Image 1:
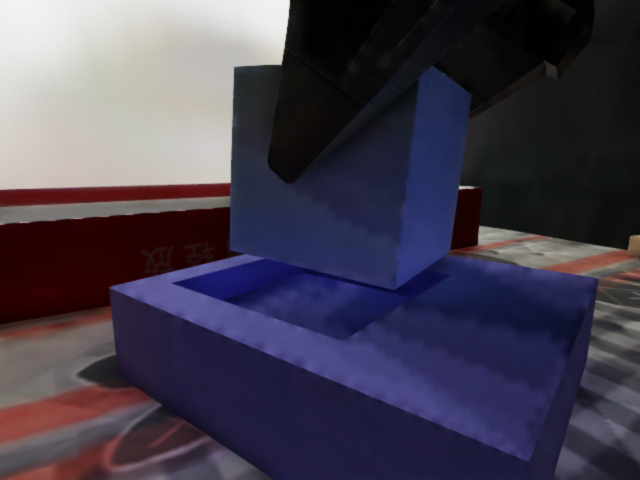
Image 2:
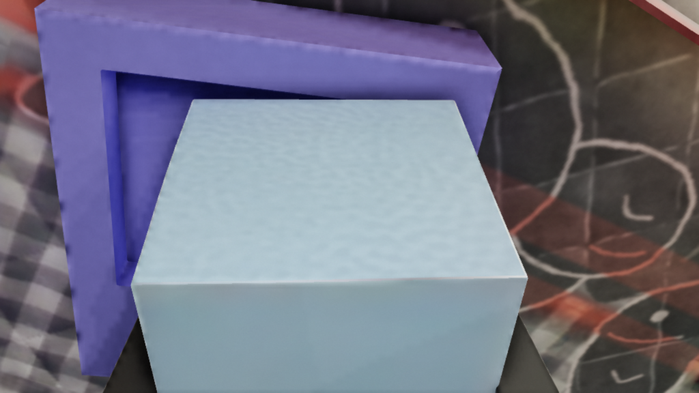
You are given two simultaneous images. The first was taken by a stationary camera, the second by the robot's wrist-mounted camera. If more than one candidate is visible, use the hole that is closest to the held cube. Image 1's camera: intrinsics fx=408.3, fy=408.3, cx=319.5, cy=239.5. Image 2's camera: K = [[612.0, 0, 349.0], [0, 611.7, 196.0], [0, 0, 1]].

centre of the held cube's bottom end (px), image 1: (346, 251)
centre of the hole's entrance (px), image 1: (316, 279)
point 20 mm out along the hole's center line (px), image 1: (316, 216)
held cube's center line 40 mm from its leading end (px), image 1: (356, 139)
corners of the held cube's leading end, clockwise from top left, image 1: (228, 250), (319, 229), (450, 252), (394, 291)
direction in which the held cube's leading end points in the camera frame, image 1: [-0.07, 0.97, 0.21]
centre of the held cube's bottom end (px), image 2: (324, 206)
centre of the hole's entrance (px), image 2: (234, 201)
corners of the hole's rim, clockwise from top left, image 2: (99, 69), (374, 102), (339, 304), (116, 285)
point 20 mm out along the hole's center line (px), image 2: (223, 248)
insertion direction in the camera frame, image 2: [-0.03, -0.53, 0.85]
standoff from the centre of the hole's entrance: 4.1 mm
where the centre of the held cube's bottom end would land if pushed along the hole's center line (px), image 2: (324, 197)
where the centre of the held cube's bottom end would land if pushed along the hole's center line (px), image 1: (346, 262)

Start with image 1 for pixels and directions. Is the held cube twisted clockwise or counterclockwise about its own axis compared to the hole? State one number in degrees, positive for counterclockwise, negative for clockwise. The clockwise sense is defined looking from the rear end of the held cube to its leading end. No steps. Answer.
7

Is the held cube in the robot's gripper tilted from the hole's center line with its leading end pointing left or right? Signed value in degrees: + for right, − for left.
-4

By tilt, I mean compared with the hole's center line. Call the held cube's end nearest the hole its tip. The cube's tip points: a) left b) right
a

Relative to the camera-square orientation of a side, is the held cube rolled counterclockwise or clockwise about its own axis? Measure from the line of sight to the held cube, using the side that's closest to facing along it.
clockwise

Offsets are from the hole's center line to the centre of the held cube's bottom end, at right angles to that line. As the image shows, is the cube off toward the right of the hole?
Yes

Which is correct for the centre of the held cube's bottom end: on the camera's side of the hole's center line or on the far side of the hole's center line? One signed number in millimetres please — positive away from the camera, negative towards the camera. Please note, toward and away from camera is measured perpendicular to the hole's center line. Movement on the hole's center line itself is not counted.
21.0

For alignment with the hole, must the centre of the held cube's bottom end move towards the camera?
yes

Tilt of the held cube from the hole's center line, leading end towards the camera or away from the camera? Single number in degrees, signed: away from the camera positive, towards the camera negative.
1

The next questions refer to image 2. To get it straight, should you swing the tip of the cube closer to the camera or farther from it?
farther

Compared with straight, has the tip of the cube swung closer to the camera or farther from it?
closer
